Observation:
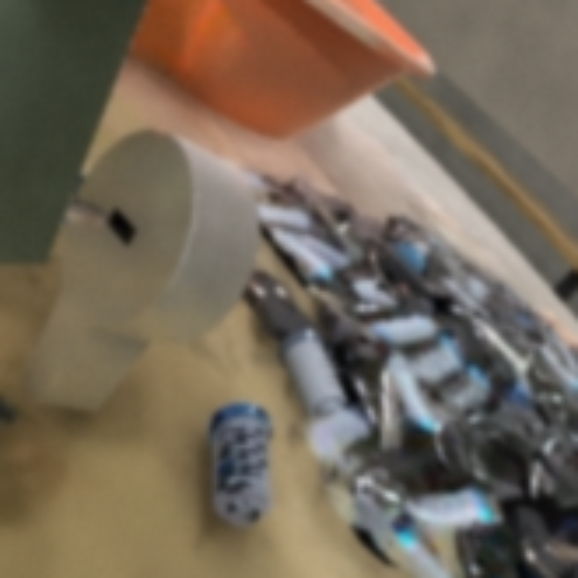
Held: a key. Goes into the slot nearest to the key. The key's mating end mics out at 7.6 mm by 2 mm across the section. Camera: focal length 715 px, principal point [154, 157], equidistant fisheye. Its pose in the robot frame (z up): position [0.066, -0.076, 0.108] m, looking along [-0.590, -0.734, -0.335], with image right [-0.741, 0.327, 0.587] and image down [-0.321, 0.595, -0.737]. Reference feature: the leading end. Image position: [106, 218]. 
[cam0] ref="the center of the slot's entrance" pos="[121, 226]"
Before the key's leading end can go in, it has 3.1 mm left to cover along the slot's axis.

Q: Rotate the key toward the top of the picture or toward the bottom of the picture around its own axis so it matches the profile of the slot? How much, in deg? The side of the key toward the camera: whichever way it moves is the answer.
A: Hard to tell from this view: probably between 14 deg up and 24 deg down. A closer look or another angle would help.

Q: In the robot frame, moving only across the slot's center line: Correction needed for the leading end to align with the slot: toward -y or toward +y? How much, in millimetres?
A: 1 mm +y
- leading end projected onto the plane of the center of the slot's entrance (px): [118, 223]
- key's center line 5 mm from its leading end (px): [89, 213]

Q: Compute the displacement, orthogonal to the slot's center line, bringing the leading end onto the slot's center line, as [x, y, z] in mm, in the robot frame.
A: [0.0, 1.5, 0.4]

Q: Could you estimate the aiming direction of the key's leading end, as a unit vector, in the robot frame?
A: [-0.98, -0.18, -0.07]

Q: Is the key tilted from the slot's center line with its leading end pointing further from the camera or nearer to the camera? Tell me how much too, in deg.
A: Unclear from this view: probably between 1 deg nearer and 26 deg further. A closer look or another angle would help.
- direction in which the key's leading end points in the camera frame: [0.63, 0.27, 0.73]
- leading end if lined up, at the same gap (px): [109, 222]
